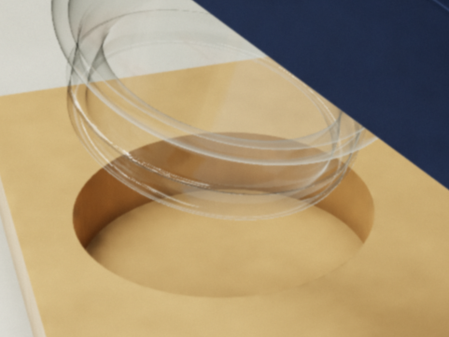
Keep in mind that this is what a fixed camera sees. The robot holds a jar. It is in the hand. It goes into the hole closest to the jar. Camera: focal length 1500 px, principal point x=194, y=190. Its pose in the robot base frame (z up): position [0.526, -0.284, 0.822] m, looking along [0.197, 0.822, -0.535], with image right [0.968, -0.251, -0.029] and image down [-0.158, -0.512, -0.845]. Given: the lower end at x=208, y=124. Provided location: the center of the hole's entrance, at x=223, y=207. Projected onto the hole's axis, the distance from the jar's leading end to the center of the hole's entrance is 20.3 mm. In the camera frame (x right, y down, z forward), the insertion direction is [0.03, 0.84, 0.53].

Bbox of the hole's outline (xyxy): [73, 132, 374, 297]
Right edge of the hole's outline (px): x=373, y=204
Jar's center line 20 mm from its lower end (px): x=230, y=48
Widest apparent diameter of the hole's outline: 301 px
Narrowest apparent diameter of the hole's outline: 165 px
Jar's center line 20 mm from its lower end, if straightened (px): x=205, y=39
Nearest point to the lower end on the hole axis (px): x=221, y=127
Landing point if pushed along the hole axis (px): x=210, y=205
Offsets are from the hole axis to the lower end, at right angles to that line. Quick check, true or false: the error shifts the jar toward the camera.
False
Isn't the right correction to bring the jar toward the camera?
Yes
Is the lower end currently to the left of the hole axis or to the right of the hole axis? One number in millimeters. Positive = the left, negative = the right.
3
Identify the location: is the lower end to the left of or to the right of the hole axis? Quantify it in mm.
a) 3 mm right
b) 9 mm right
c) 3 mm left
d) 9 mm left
c
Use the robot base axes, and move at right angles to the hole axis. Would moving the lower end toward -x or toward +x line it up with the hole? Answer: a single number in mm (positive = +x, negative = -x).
2
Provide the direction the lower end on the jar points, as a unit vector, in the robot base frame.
[-0.21, 0.20, -0.96]
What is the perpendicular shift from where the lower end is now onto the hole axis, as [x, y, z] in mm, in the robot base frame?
[2.4, -1.8, 0.0]
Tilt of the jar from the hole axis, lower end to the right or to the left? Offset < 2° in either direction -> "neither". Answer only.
Left
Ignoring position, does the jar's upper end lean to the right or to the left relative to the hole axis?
Right
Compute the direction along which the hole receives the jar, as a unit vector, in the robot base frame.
[0.00, 0.00, -1.00]
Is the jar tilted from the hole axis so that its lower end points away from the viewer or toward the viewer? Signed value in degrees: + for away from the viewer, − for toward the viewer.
8
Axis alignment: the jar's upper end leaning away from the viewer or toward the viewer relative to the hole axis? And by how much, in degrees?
Toward, 8°
